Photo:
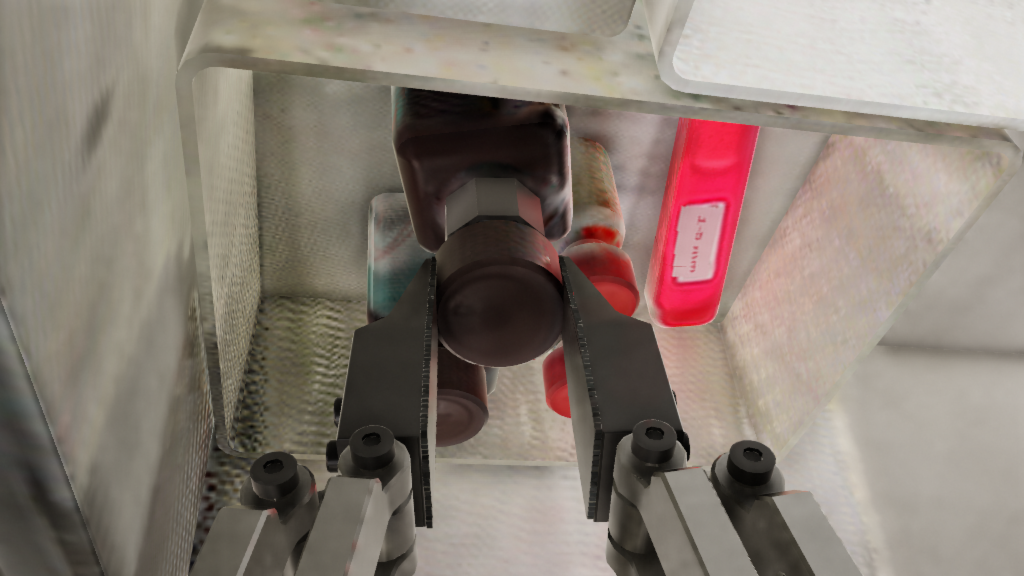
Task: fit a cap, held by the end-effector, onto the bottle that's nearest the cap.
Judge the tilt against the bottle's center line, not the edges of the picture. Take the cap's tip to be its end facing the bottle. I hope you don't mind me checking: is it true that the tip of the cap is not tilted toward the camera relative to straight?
Yes

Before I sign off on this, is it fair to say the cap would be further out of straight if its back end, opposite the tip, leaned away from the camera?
No

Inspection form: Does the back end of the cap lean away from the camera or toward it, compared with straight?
The back end leans 14° toward the camera.

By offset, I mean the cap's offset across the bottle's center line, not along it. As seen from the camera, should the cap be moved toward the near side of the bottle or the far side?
far

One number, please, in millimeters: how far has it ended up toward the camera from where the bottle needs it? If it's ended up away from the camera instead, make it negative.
+2 mm
